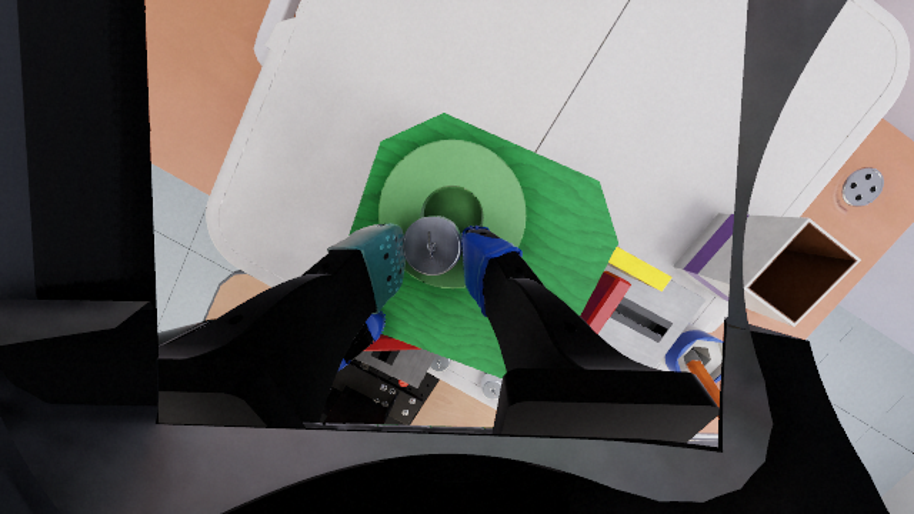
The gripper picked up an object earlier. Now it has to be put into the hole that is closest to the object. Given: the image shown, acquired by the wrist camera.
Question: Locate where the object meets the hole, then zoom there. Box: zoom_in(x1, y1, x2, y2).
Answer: zoom_in(350, 110, 560, 320)
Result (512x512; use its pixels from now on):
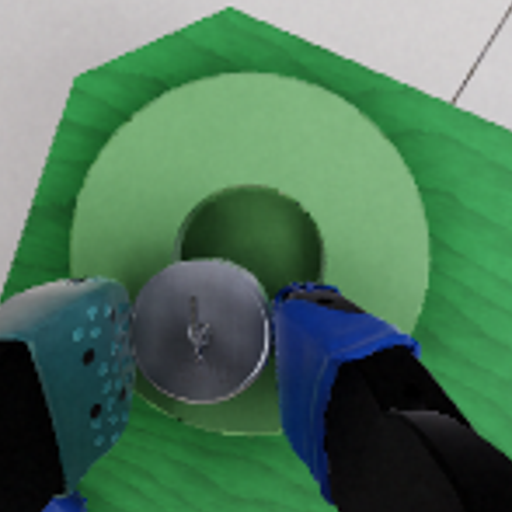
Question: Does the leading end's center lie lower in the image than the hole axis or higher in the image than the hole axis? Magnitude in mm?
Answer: lower, 11 mm
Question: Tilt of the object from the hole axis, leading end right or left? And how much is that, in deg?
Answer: right, 1°
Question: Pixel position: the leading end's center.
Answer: (208, 323)
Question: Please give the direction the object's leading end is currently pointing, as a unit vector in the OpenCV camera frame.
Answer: [0.03, -0.17, 0.98]
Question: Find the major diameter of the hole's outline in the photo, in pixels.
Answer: 156 px
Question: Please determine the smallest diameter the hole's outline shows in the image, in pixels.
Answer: 153 px
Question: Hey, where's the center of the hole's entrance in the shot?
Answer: (248, 263)
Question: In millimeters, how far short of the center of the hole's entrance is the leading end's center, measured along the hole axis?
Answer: Unclear when looking along the axis: probably 0 to 5 mm. A look from the side would help.
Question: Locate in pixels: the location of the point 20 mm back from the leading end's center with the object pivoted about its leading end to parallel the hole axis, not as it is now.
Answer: (197, 341)
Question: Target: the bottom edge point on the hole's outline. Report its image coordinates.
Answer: (249, 339)
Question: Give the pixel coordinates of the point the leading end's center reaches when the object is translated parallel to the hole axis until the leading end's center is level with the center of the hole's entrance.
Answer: (209, 321)
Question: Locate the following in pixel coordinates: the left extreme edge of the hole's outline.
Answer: (171, 263)
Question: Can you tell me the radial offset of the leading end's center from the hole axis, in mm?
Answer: 13 mm
